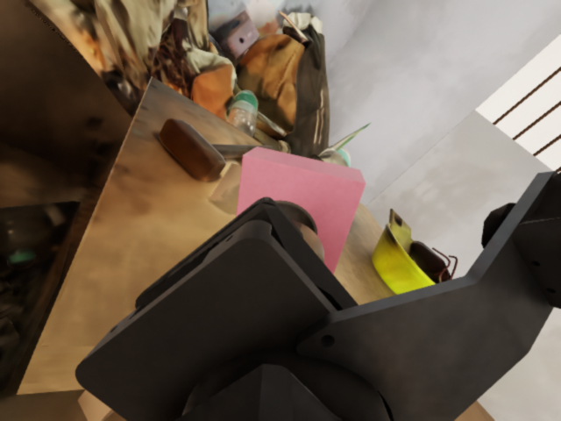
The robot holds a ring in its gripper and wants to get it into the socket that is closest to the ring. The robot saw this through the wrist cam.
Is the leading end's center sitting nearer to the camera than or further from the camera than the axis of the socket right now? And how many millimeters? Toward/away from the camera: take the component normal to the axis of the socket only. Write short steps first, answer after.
Leading end at [284, 253], socket at [281, 233]
Gap along the axis ≈ 40.8 mm
Pushed straight in, it lands at [292, 227]
Its miss has a component of 9.4 px nearer to the camera
Scale that way ≈ 0.99 px/mm
Offset = 9.4 / 0.99 = 9.5 mm
Answer: nearer, 9.5 mm
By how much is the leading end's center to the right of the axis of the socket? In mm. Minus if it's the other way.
7.2
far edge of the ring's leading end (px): [274, 282]
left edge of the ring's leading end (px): [247, 241]
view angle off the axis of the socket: 31 degrees
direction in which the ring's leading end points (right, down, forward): [0.17, -0.40, 0.90]
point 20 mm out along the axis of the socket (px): [277, 245]
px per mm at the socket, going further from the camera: 1.0
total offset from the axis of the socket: 11.9 mm
